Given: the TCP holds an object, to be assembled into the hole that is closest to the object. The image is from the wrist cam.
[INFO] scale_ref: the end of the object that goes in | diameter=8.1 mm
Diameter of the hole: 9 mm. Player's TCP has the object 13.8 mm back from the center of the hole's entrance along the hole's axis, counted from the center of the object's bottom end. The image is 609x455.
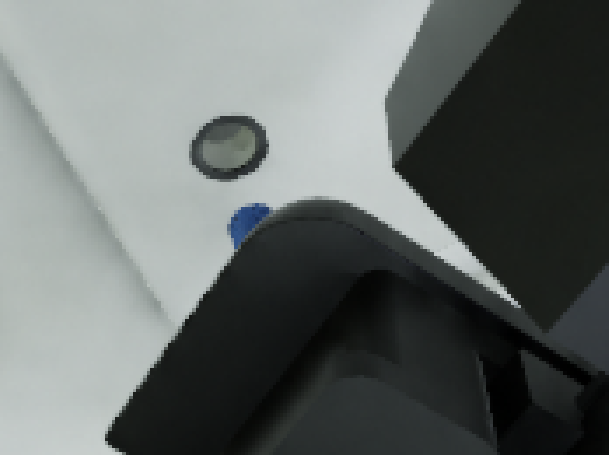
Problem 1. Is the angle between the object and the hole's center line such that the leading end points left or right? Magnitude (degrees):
Unclear from this view: probably between 25.0° left and 5.0° right. I'd look again from closer, or from another side.

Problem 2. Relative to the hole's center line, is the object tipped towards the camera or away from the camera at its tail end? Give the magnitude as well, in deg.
Unclear from this view: somewhere between 7.0° towards and 23.0° away. A closer look or another angle would help.

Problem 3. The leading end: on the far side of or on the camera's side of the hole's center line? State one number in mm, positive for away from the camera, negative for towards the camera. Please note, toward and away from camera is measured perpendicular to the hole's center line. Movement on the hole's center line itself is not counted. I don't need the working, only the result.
6

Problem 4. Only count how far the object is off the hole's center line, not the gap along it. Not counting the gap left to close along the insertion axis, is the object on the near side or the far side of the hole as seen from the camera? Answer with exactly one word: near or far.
far
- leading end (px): (253, 223)
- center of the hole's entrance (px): (229, 148)
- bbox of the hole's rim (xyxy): [201, 123, 257, 172]
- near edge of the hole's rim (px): (221, 125)
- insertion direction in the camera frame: [-0.24, -0.61, 0.75]
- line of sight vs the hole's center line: 32.7°
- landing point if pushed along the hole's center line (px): (236, 176)
